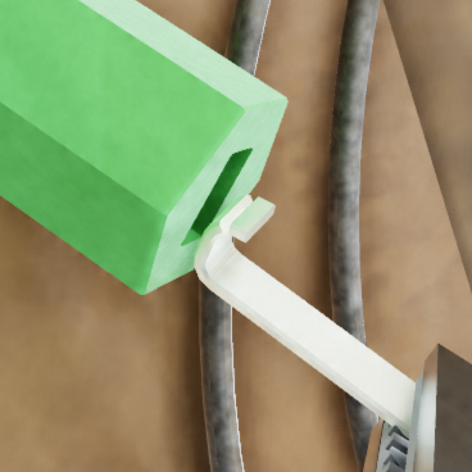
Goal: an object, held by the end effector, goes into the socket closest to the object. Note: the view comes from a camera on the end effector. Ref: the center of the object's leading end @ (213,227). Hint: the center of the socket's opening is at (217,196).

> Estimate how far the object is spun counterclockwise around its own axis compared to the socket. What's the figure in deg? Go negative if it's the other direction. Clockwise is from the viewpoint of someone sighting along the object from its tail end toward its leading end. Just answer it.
27.1

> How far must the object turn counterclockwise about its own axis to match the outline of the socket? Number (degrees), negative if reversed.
-27.1

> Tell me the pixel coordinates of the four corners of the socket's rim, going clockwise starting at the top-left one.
(231,153), (254,146), (204,236), (179,247)

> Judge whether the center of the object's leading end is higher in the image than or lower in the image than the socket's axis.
lower

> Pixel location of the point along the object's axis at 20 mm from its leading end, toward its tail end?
(322,307)

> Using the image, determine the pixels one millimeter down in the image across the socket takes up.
6.9

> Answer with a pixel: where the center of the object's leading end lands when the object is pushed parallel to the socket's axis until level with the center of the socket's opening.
(208,223)

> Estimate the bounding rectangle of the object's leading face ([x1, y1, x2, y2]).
[186, 186, 240, 267]

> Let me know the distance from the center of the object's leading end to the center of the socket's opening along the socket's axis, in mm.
0.9 mm

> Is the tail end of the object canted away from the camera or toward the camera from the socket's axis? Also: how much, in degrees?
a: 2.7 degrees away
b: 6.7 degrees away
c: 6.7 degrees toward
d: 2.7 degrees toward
a

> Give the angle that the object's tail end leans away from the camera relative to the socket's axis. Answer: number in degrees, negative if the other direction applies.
2.7

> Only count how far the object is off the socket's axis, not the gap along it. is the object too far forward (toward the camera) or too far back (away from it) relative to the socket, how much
too far back, 4.8 mm

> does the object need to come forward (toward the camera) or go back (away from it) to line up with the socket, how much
forward, 4.8 mm

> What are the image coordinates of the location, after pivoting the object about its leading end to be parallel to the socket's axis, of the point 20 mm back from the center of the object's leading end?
(324,303)

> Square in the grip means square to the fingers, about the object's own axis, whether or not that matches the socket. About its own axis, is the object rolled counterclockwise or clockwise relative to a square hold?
counterclockwise

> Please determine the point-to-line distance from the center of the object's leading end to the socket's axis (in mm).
6.3 mm
